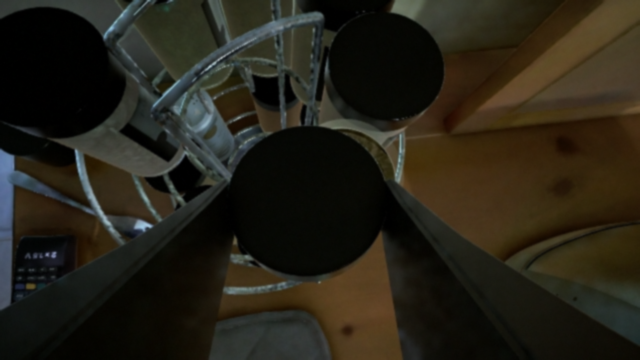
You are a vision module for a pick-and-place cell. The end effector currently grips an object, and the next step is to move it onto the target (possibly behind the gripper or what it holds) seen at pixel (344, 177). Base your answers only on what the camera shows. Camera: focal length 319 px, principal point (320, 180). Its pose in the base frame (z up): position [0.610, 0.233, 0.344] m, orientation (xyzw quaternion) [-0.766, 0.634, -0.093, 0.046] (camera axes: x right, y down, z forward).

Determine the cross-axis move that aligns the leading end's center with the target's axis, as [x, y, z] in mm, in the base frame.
[15.2, -11.5, 0.0]
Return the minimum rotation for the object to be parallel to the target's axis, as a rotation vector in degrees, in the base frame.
[7, -12, 0]
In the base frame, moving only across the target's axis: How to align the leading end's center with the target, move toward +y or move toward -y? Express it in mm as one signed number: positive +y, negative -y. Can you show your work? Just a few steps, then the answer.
Move to the right ≈ 14.0 mm, along [0.18, -0.98, 0.00]
Move toward the bottom of the picture ≈ -12.9 mm, along [-0.98, -0.18, 0.00]
y: 14.0 × -0.98 + -12.9 × -0.18 = -11.4 mm
Final answer: -11.4
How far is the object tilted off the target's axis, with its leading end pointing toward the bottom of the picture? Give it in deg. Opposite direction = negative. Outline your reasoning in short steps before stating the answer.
Leading end at (308, 207)
10 mm back along its center line: (307, 195)
If it were straight, that would be at (310, 203)
The difference has a component of 8.1 px toward the top of the picture
At about 3.51 px/mm, that's 8.1 / 3.51 = 2.3 mm
Its rear end leans asin(2.3 / 10) = 13° that way, so its leading end points toward the bottom of the picture
Final answer: +13
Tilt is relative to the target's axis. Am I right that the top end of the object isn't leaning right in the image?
Yes
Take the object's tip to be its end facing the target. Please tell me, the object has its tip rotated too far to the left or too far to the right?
Too far to the right.
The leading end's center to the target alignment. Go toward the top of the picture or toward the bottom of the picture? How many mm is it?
Up, 12.9 mm
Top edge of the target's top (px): (343, 127)
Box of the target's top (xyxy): [292, 128, 394, 230]
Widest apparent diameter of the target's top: 104 px
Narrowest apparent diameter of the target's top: 100 px
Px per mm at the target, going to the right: 2.7
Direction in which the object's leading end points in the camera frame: [0.00, 0.41, 0.91]
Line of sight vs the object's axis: 19°
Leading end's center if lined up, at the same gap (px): (352, 168)
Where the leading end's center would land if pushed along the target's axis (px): (306, 212)
